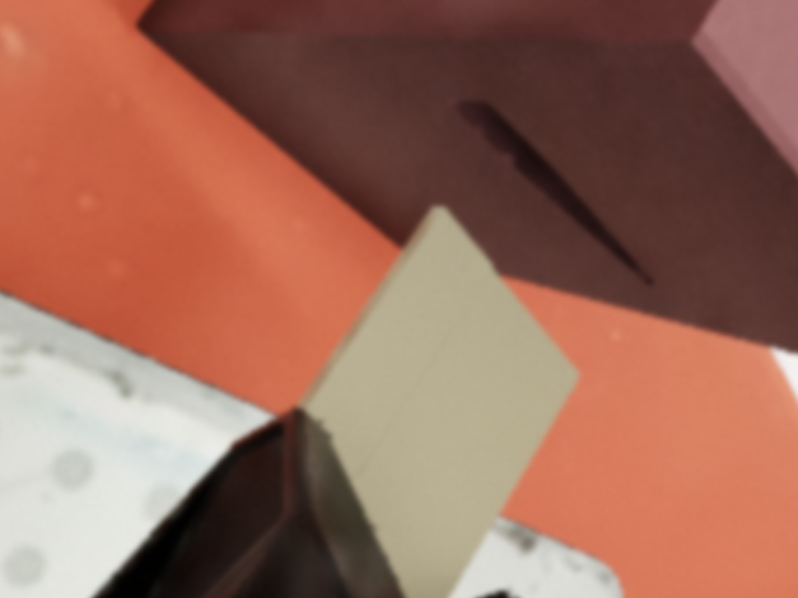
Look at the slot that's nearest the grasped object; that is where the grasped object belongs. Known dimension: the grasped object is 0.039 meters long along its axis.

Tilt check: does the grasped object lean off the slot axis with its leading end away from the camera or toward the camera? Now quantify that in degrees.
away, 12.7 degrees
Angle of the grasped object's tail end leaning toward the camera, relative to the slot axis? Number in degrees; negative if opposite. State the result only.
12.7
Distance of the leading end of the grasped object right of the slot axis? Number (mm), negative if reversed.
0.5
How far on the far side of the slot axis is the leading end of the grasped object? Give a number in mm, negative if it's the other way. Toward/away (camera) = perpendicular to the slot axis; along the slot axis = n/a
1.7
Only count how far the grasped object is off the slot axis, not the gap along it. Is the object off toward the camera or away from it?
away
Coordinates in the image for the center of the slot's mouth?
(564, 198)
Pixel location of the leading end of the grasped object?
(513, 294)
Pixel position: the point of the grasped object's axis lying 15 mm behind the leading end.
(408, 459)
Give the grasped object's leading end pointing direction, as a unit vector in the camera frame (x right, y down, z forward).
[0.50, -0.79, 0.36]
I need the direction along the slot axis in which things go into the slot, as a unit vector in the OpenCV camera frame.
[0.52, -0.84, 0.15]
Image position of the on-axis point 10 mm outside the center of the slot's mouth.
(494, 312)
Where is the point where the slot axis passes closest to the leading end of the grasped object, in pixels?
(510, 286)
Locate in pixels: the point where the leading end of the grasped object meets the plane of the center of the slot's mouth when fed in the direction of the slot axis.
(566, 208)
